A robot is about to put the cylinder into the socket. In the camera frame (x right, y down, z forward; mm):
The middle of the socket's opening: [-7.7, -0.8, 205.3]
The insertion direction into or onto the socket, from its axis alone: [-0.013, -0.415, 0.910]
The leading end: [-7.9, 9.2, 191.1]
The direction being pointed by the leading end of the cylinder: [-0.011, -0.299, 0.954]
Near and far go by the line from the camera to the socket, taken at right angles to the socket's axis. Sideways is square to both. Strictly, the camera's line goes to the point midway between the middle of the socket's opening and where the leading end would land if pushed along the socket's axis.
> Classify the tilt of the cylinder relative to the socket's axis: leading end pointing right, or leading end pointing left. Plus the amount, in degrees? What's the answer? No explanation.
1° right

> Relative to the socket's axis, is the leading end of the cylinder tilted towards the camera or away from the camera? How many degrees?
7° away

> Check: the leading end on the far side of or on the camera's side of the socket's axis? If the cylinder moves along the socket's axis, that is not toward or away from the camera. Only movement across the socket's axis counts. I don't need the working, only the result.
Far side
